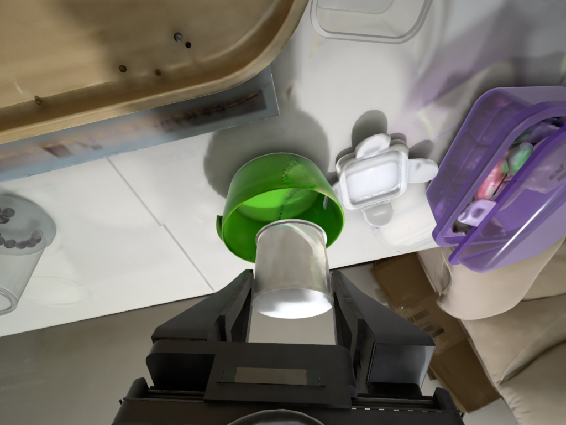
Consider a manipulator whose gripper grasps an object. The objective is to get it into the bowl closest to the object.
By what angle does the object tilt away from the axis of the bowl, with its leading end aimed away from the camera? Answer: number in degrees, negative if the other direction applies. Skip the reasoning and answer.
-3

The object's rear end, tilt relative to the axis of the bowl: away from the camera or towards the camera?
away
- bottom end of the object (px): (291,239)
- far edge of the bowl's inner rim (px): (290,263)
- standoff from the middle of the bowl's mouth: 25.4 mm

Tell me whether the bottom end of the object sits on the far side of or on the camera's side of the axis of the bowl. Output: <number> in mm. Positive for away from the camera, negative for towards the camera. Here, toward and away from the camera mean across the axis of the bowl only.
-23.2
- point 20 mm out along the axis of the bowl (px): (287,252)
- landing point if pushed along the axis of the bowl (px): (285,212)
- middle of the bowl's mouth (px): (284,232)
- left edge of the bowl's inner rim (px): (225,242)
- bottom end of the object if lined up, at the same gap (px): (288,258)
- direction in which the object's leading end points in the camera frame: [0.00, -0.79, 0.62]

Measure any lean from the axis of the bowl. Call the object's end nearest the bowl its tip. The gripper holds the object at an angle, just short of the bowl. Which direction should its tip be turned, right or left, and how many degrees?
Left, 8 degrees

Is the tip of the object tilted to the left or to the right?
The tip is tilted to the right.
